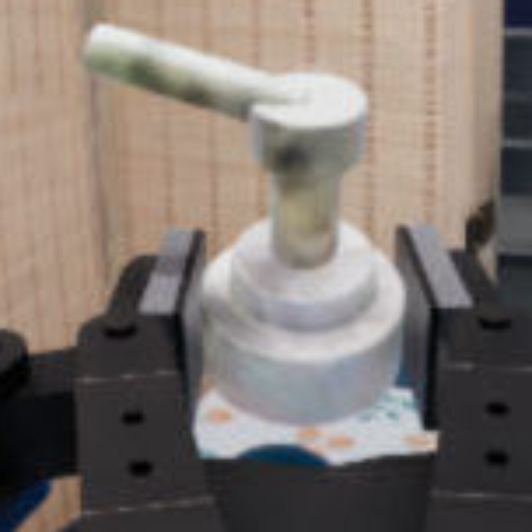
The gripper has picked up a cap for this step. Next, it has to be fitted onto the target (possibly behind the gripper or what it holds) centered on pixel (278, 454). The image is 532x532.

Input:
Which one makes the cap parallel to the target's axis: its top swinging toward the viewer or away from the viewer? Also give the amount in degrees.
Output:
away, 20°
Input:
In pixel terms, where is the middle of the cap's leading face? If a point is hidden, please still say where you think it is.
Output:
(300, 356)
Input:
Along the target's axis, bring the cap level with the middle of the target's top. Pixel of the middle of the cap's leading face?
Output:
(300, 447)
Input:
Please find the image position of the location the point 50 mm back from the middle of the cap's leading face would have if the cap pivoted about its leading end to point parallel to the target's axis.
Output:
(301, 82)
